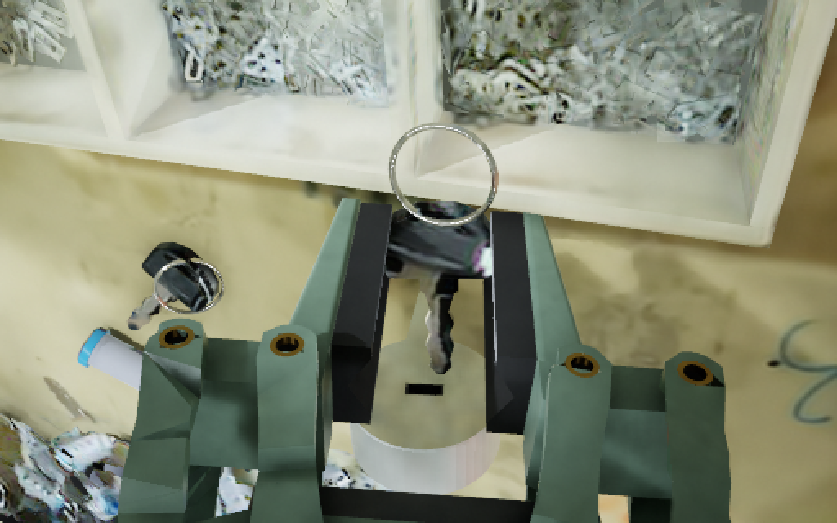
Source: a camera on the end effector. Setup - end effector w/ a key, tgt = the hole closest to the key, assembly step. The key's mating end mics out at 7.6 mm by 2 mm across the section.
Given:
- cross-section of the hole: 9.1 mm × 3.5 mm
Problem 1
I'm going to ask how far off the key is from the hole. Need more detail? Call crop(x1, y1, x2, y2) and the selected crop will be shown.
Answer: crop(340, 270, 510, 440)
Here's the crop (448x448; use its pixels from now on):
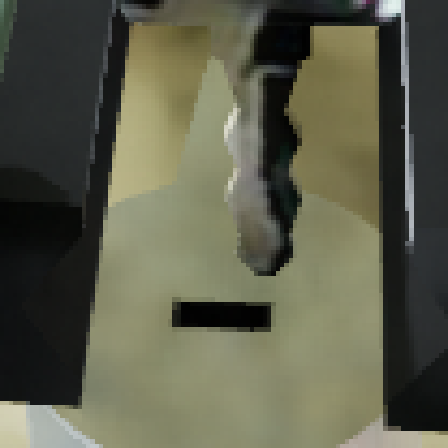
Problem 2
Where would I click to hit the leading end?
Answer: [265, 269]
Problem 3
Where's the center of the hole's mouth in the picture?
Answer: [222, 315]
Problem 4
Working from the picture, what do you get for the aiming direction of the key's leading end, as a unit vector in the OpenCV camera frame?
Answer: [0.03, 0.78, 0.62]
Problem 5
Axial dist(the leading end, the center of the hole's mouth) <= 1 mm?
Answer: no
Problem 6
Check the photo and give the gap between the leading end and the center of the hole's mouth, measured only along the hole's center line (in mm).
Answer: 4.3
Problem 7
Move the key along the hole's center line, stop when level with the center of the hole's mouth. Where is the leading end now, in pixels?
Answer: [266, 297]
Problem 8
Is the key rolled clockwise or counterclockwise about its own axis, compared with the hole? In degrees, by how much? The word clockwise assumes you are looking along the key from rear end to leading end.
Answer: 1.0° counterclockwise
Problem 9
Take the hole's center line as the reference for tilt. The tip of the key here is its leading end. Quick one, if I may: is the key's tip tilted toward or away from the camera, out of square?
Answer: Away
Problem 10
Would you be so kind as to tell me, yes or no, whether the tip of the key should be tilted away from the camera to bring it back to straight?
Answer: No
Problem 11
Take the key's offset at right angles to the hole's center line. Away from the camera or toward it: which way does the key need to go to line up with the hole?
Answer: toward
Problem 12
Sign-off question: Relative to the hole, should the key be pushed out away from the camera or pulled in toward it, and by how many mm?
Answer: In toward the camera, 2.4 mm
